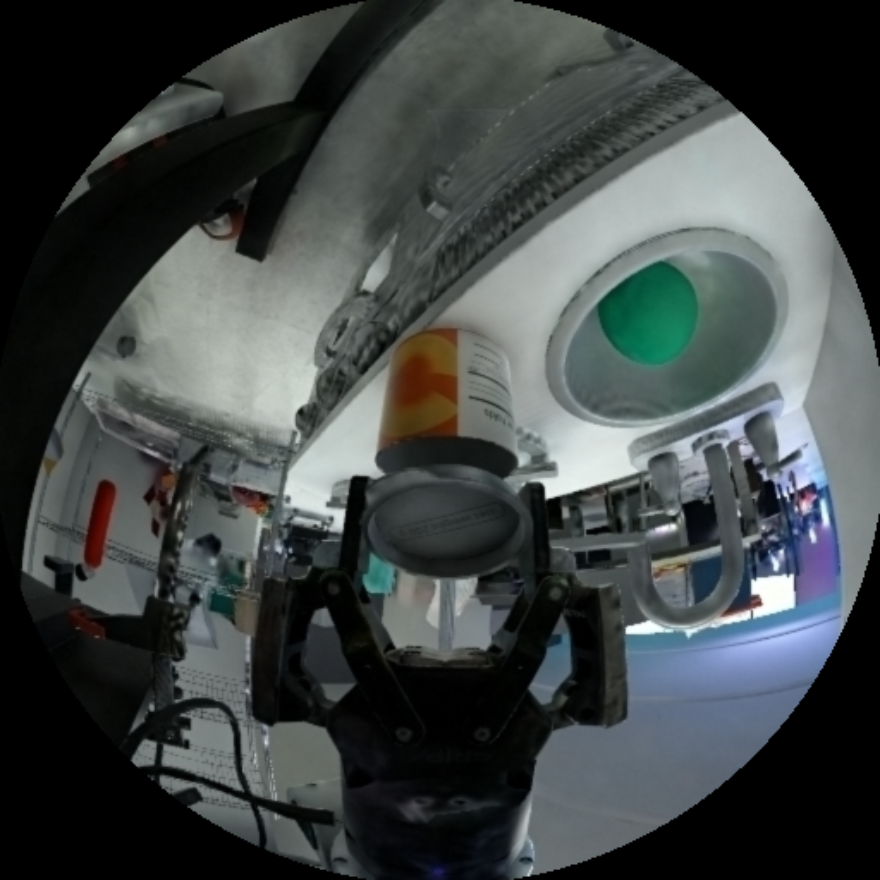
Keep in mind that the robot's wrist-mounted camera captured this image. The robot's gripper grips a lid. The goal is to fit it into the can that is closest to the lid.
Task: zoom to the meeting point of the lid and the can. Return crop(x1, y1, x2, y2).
crop(310, 320, 590, 600)
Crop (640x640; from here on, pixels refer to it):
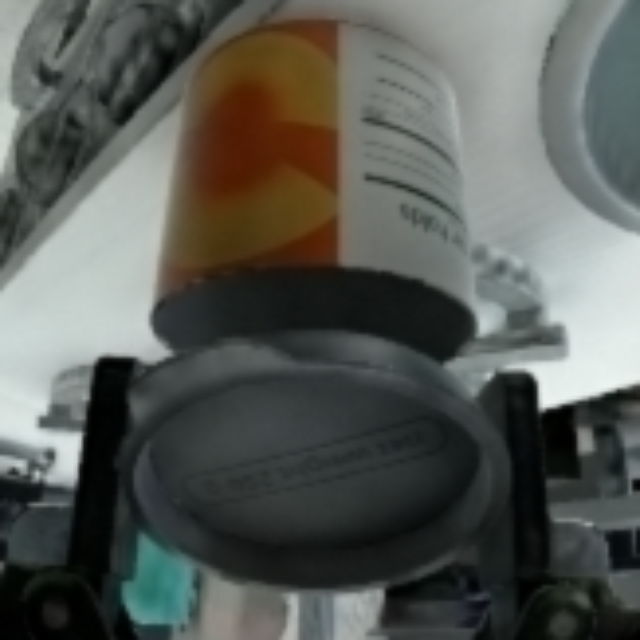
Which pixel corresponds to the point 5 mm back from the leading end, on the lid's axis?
x=313, y=483
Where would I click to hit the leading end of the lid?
x=313, y=460
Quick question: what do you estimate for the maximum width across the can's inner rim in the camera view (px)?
313
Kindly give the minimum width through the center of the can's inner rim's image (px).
118
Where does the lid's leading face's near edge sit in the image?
x=317, y=329
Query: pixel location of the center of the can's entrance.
x=313, y=336
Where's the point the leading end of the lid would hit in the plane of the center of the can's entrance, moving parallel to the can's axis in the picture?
x=317, y=320
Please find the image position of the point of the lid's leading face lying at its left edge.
x=143, y=452
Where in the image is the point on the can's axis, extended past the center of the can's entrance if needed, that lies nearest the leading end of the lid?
x=310, y=468
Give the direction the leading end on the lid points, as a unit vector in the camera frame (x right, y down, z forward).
[0.03, -0.59, 0.80]
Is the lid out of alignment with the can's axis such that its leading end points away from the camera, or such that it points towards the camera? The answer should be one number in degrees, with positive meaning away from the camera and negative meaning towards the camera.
27
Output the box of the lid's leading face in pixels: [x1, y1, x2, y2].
[141, 330, 487, 548]
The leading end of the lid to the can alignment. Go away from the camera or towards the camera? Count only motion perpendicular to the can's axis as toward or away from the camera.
Away
